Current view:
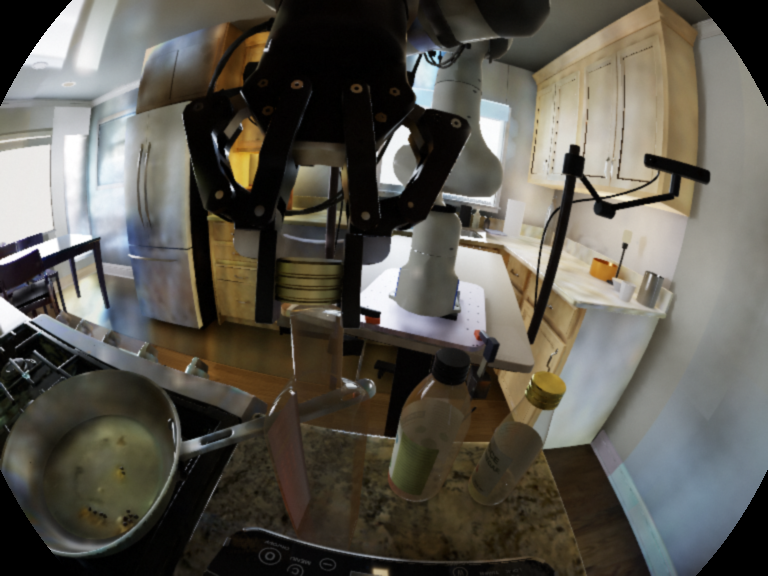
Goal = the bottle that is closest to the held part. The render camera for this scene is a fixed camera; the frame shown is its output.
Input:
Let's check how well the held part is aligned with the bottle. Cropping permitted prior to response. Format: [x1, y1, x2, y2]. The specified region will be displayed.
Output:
[240, 260, 380, 400]
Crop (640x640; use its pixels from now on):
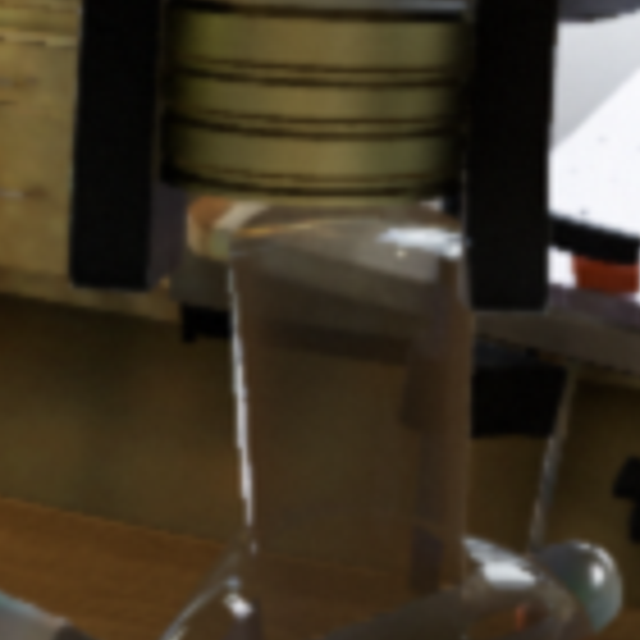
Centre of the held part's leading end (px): (315, 174)
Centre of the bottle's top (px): (352, 245)
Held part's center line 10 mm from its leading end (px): (319, 68)
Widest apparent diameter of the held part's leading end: 327 px
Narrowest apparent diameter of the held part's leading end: 62 px
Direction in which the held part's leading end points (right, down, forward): [-0.07, 0.99, 0.14]
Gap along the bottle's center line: 9.1 mm
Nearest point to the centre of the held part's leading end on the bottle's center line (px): (353, 161)
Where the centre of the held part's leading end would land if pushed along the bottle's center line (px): (315, 260)

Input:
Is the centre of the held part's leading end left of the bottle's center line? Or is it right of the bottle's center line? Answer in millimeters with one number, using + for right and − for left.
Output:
-3.7

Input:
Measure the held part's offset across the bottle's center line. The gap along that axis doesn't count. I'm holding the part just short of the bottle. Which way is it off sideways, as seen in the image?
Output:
Left.

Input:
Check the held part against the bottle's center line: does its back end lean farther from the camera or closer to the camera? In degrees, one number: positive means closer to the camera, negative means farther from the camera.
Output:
-14

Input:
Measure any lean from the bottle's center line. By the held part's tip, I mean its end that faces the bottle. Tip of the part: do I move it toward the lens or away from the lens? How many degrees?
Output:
Away from the lens, 14°

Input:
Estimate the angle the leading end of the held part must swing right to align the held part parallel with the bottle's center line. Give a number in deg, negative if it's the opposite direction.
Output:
2
